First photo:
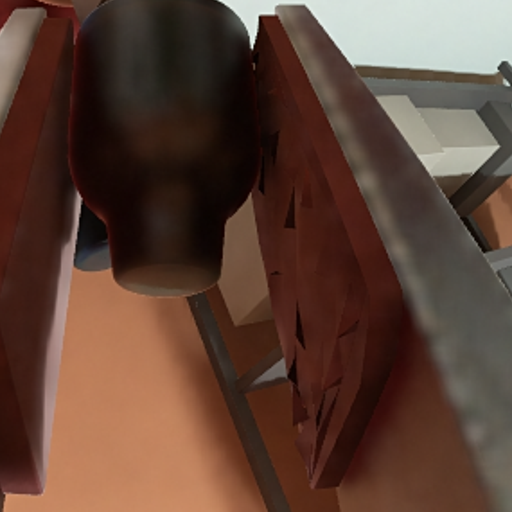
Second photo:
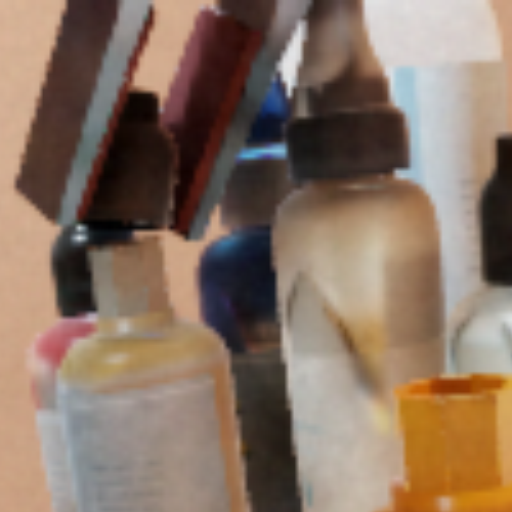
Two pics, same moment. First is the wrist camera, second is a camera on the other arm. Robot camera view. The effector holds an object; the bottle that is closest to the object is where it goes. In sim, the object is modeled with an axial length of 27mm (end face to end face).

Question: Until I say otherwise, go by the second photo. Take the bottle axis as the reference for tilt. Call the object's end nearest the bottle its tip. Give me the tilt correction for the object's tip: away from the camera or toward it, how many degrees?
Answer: Away from the camera, 11°
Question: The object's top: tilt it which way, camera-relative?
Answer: Toward the camera.
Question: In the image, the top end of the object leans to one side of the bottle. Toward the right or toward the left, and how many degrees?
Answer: Toward the right, 14°
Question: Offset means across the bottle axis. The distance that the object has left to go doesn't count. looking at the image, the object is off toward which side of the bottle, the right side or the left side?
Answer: the left side
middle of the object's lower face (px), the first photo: [162, 47]
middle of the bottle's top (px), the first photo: [147, 24]
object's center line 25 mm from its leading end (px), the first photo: [165, 259]
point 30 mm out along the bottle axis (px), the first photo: [249, 253]
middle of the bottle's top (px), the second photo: [125, 242]
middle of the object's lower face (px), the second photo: [118, 225]
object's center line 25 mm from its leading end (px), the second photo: [134, 102]
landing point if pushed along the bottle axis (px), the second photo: [120, 243]
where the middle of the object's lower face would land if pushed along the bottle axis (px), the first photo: [152, 26]
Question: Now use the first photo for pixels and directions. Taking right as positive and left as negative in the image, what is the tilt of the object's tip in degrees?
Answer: 18°
